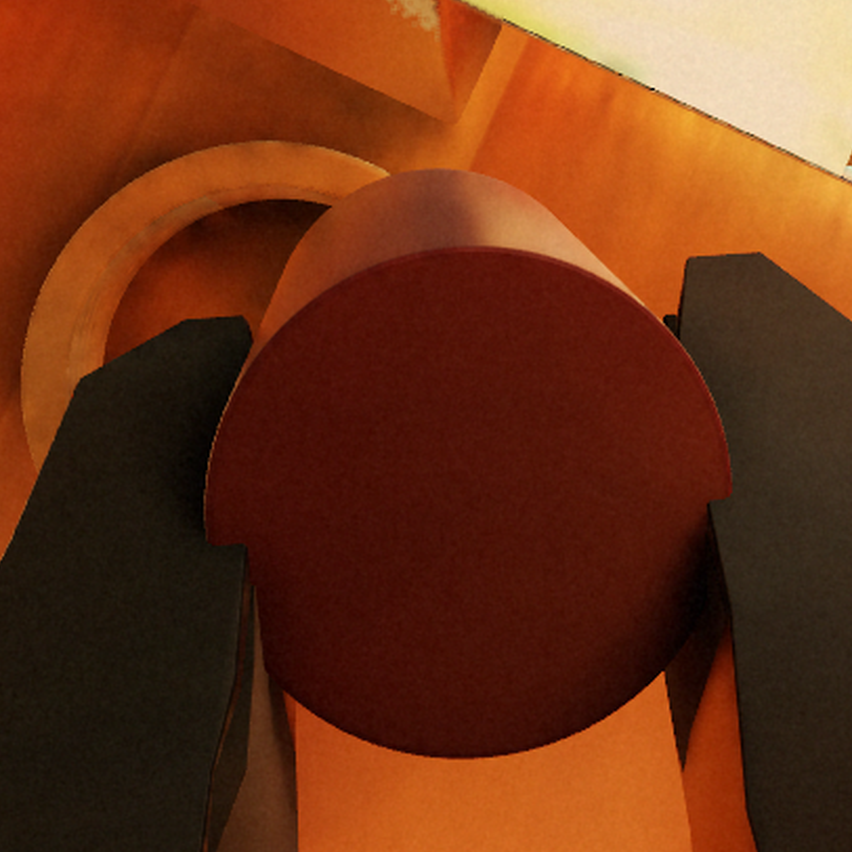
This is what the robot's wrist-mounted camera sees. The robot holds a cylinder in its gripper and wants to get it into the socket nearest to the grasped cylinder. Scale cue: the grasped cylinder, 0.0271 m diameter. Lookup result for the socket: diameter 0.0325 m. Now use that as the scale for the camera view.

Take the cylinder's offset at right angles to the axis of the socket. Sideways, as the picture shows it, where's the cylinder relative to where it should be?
Too far right
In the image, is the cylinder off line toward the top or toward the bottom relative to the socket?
Toward the top
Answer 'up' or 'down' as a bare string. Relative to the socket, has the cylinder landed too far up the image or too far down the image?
up
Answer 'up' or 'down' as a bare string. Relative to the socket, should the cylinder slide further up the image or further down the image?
down
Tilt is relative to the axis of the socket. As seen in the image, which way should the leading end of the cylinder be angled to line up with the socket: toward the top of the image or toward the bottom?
bottom
